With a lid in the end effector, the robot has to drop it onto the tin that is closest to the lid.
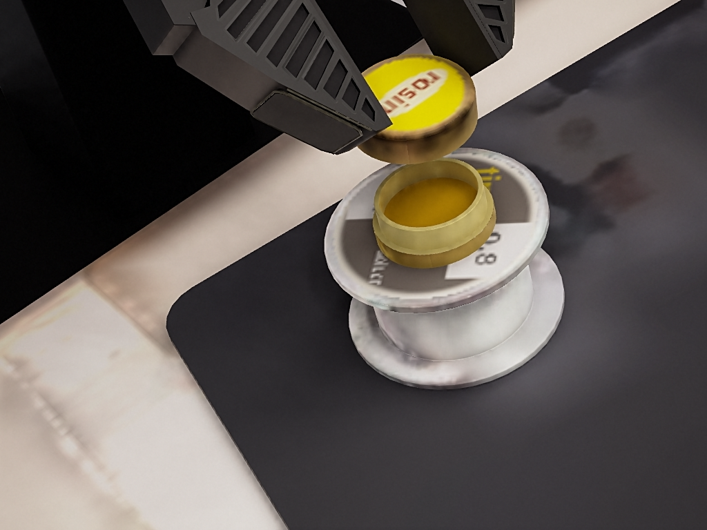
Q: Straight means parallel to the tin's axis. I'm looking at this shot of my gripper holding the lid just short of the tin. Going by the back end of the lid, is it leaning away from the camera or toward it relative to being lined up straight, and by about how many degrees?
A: Toward the camera, 5°
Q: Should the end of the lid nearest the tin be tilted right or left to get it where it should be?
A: right
